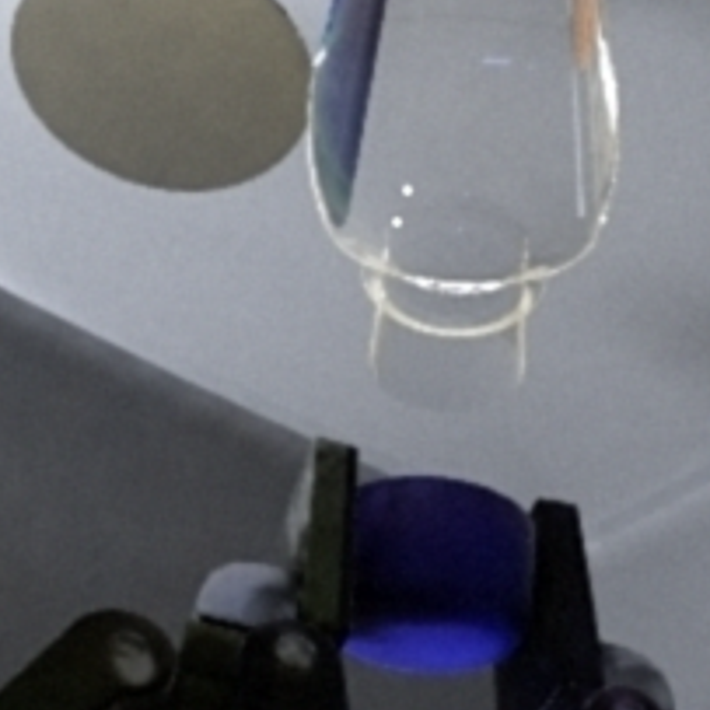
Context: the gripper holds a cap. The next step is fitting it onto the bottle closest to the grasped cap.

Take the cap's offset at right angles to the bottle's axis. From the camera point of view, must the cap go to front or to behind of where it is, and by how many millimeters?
To front, 2 mm
